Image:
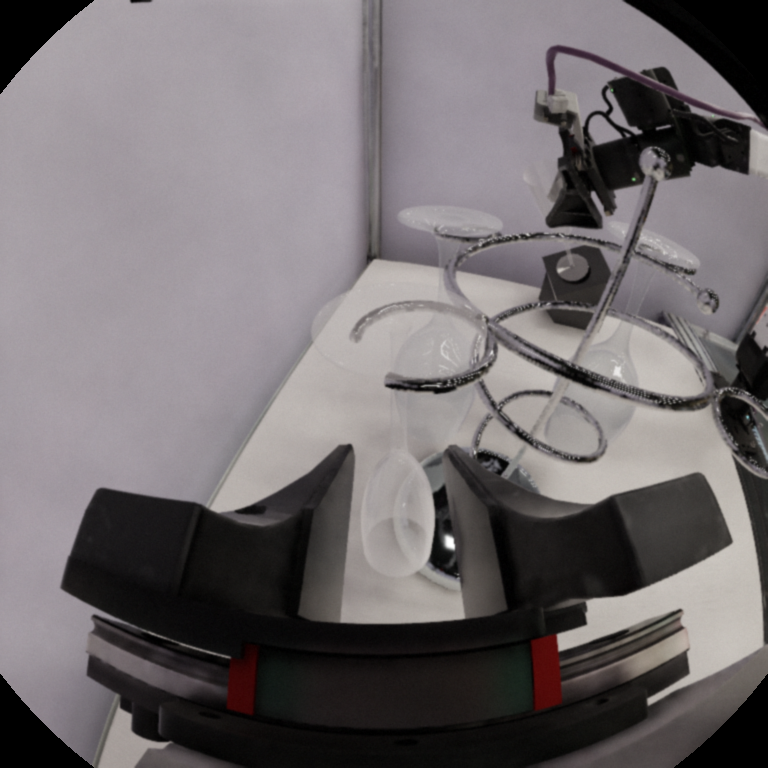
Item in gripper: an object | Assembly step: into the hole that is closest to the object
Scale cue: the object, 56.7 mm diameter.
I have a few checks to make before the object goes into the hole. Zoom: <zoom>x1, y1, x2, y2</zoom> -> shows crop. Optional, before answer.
<zoom>510, 170, 650, 310</zoom>
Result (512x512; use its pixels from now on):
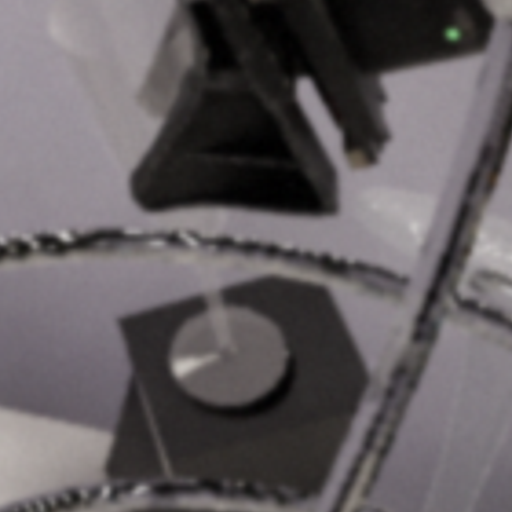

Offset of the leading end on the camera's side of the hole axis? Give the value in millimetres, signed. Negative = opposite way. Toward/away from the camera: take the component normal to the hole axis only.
-4

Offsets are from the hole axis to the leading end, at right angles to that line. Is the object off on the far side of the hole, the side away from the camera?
Yes

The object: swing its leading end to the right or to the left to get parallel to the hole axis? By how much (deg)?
2.2° left

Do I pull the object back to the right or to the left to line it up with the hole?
right

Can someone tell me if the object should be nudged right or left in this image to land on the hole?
It should be nudged right.

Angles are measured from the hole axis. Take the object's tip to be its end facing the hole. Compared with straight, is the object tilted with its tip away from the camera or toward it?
It's tilted with its tip away from the camera.

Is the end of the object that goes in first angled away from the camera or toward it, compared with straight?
away

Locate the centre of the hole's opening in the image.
(235, 368)

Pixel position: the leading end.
(228, 356)

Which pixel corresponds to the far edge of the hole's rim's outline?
(227, 321)

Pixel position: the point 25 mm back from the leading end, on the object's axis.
(219, 323)

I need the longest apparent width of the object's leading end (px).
117

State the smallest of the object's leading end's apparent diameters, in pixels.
98

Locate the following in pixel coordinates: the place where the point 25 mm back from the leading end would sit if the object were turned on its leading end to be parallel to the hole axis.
(221, 321)

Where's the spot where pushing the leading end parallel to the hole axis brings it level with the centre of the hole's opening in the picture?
(229, 361)
